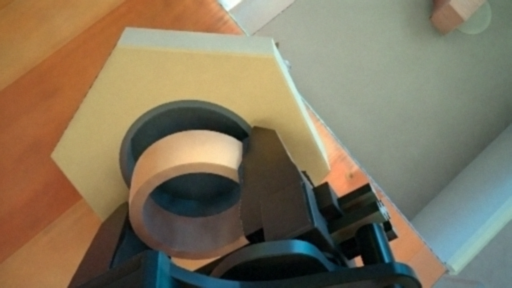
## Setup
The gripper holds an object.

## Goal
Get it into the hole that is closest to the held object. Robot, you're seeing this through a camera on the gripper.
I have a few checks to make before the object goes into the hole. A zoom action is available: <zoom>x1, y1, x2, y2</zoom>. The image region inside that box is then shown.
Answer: <zoom>0, 0, 250, 250</zoom>
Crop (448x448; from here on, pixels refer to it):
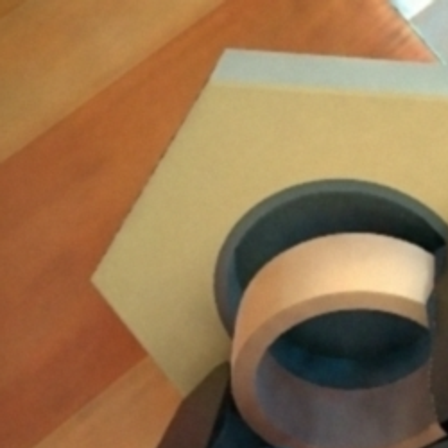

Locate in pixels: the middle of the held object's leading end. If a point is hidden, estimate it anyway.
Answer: x=354, y=323

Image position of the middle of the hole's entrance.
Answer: x=345, y=295

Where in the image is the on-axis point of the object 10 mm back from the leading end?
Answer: x=355, y=363

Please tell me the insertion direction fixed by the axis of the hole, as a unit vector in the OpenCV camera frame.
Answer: [-0.03, -0.51, 0.86]

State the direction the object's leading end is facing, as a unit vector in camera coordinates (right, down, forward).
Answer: [-0.11, -0.61, 0.78]

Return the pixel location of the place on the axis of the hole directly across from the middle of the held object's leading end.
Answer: x=343, y=312

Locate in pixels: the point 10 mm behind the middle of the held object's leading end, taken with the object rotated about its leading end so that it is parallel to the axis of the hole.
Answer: x=350, y=358

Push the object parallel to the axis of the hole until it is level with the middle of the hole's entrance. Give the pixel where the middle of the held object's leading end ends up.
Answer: x=356, y=307

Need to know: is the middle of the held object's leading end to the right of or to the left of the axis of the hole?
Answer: Right

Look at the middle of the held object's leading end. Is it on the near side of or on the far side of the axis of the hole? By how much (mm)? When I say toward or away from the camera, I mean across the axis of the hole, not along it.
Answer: 2.2 mm to the far side

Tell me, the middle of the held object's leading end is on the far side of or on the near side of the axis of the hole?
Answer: Far side

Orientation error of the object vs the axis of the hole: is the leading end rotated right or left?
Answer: Left

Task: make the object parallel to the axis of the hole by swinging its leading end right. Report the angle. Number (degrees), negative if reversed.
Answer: 5

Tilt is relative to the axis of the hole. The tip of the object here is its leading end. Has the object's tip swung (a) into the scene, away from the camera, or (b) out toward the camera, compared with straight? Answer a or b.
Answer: b

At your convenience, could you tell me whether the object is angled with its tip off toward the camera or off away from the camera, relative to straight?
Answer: Toward

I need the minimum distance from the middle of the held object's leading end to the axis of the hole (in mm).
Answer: 3.1
